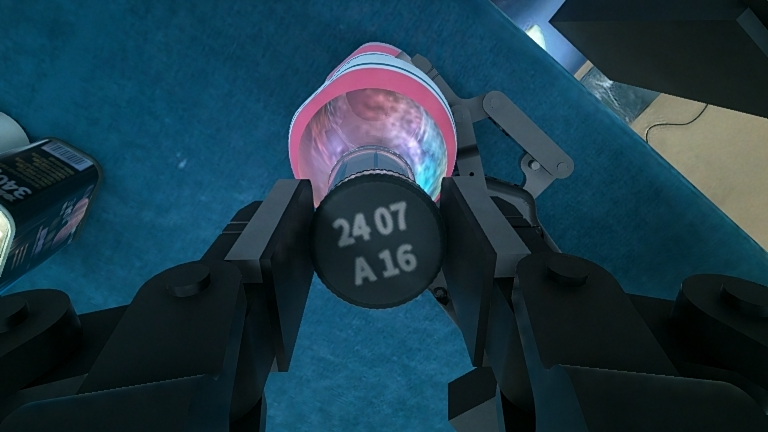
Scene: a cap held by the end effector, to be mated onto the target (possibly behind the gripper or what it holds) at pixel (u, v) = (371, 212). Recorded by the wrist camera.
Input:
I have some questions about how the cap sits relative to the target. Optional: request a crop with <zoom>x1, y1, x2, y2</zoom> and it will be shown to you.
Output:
<zoom>260, 130, 460, 330</zoom>
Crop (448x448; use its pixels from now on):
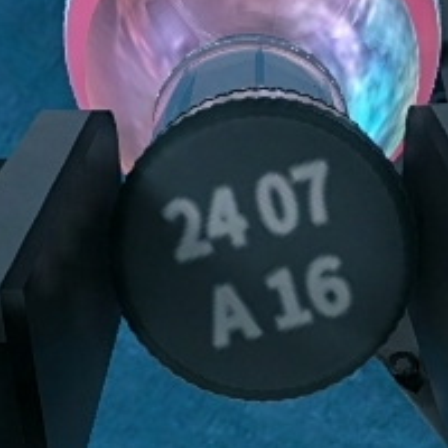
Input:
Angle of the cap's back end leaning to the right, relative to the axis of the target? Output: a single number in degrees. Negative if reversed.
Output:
0
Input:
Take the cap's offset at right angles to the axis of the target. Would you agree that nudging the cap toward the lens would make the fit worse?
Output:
No
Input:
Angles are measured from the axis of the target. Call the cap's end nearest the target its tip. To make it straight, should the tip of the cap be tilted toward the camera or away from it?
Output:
The tip should be tilted 18° toward the camera.
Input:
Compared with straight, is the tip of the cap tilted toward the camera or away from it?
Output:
The tip is tilted 18° away from the camera.
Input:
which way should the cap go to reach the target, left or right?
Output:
left
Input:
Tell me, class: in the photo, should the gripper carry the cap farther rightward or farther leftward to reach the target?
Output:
It should carry it farther leftward.
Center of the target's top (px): [249, 184]
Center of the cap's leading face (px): [263, 221]
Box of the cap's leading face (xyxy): [128, 86, 397, 350]
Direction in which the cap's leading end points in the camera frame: [-0.02, -0.15, 0.99]
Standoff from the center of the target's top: 0.006 m
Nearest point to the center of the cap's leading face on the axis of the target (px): [249, 205]
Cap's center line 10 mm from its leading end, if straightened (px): [263, 266]
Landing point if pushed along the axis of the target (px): [262, 199]
